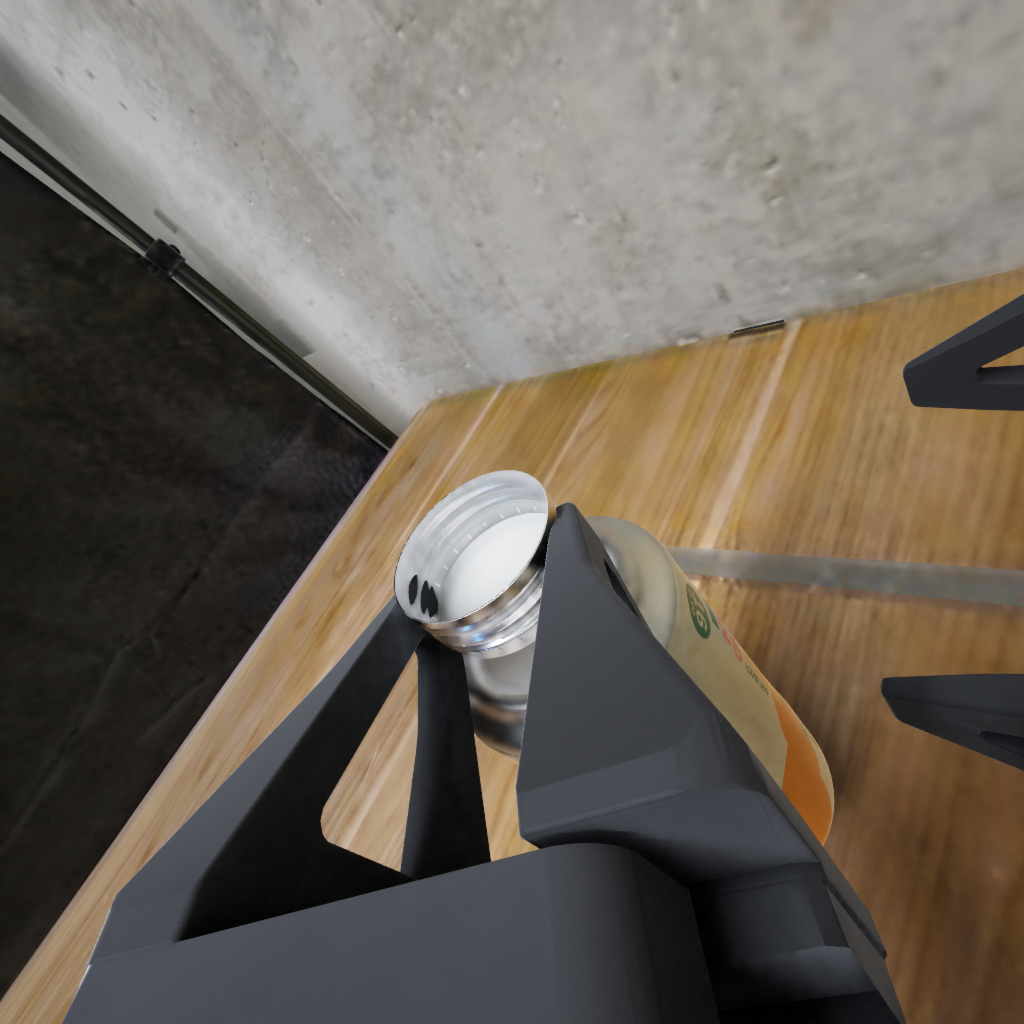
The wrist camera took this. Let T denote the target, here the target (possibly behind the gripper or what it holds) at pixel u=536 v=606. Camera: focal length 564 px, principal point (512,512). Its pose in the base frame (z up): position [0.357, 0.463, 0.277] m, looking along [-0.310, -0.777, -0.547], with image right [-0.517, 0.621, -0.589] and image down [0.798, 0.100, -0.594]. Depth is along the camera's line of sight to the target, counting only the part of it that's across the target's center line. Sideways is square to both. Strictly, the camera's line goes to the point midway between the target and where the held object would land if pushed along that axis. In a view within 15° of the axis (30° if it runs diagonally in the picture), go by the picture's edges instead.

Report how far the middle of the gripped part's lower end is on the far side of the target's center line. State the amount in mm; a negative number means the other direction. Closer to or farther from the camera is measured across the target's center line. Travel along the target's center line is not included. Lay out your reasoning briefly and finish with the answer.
Leading end at (510,584), target at (536,606)
Gap along the axis ≈ 13.6 mm
Pushed straight in, it lands at (543,614)
Its miss has a component of 11.3 px toward the camera
Scale that way ≈ 2.8 px/mm
Offset = 11.3 / 2.8 = 4.0 mm
Answer: -4.0

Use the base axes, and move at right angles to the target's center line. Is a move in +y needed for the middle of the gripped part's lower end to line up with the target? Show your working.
Move down in the image ≈ -0.2 mm, along [0.97, -0.26, 0.00]
Move away from the camera ≈ 4.0 mm, along [-0.26, -0.97, 0.00]
y: -0.2 × -0.26 + 4.0 × -0.97 = -3.8 mm
Answer: no

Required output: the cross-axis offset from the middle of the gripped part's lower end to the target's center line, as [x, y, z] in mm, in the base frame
[-1.3, -3.8, 0.0]

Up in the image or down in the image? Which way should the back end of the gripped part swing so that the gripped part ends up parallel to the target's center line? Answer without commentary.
down

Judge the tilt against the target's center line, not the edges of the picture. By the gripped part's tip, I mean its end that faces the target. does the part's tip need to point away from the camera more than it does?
no

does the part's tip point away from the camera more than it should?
yes
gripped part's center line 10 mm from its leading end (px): (485,559)
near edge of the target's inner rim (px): (588,652)
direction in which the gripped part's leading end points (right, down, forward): [0.53, 0.61, 0.60]
